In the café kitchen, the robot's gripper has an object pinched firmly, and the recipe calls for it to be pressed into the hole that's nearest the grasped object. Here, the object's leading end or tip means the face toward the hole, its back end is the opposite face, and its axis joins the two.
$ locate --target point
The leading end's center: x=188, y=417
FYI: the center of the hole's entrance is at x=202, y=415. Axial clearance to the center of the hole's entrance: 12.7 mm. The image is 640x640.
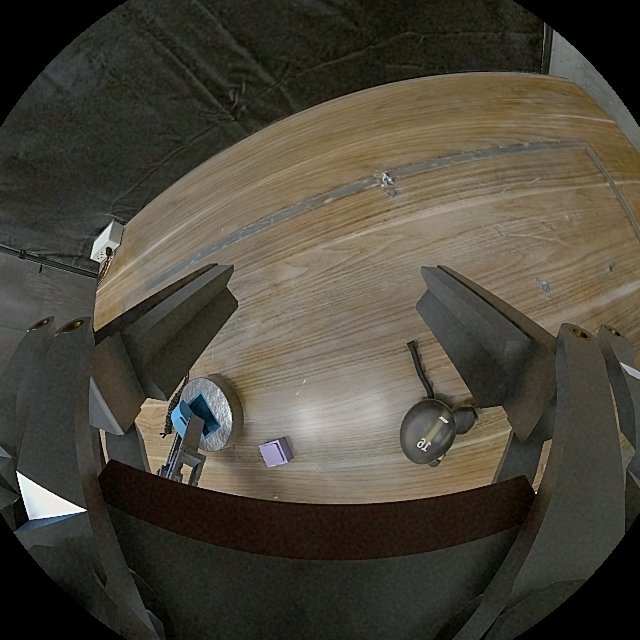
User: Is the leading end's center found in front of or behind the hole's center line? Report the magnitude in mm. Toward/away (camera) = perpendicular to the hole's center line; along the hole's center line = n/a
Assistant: behind, 17.8 mm

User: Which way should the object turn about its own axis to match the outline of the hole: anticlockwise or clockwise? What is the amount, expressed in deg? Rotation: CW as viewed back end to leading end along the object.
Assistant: anticlockwise, 2°

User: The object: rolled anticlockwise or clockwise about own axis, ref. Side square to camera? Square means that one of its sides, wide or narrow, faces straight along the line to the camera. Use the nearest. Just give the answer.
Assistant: anticlockwise

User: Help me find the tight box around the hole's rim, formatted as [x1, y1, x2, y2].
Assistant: [188, 393, 218, 436]

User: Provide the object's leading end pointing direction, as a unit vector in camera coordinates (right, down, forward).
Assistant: [0.28, -0.10, 0.96]

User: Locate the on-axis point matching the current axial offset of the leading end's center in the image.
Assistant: x=196, y=416

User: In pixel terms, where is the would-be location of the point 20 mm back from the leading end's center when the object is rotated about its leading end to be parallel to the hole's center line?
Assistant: x=178, y=419

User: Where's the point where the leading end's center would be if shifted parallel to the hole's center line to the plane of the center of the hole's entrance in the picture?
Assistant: x=194, y=416
